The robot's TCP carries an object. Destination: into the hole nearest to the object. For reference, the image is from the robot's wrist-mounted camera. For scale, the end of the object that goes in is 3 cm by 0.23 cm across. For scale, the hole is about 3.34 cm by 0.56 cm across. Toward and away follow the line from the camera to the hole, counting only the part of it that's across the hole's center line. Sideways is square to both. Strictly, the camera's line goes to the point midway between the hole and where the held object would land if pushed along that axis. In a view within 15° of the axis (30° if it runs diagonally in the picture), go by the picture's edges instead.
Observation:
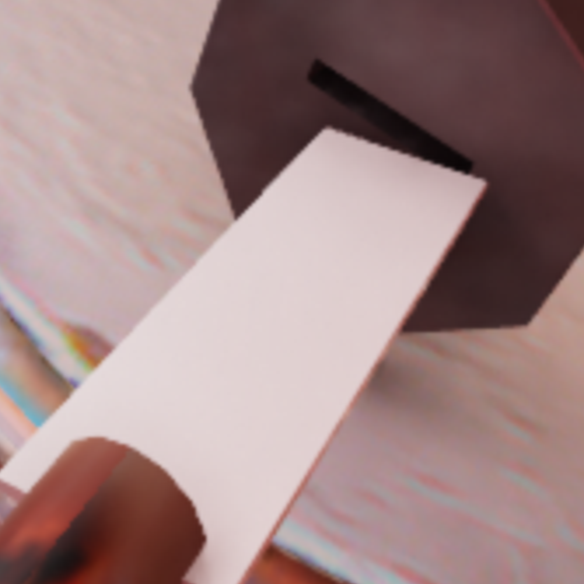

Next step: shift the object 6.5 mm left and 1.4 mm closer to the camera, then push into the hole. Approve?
Not yet. Tilt the object's back end 3° left and 7° farther from the camera, pivoting on its leading end. Twist it 15° clockwise, as seen from its back end. Then make that move, and slide it straight in.

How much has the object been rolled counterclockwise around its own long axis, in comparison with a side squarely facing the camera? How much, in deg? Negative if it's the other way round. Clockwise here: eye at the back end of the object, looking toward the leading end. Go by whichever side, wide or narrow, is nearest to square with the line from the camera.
22

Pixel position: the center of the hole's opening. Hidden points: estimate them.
(387, 119)

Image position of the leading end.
(402, 158)

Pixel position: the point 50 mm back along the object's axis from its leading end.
(280, 319)

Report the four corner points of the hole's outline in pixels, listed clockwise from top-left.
(315, 57), (474, 163), (461, 184), (305, 79)

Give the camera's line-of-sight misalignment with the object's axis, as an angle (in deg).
35°

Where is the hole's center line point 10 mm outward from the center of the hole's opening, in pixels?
(360, 147)

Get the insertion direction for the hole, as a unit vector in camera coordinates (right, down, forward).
[0.58, -0.41, 0.70]

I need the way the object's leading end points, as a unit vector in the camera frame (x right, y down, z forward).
[0.49, -0.36, 0.79]

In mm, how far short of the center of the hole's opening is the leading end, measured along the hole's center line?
3.1 mm

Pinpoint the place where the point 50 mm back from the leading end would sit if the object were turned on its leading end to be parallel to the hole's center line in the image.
(246, 328)

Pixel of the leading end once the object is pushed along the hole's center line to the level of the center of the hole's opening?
(410, 149)

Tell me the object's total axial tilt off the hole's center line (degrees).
8°
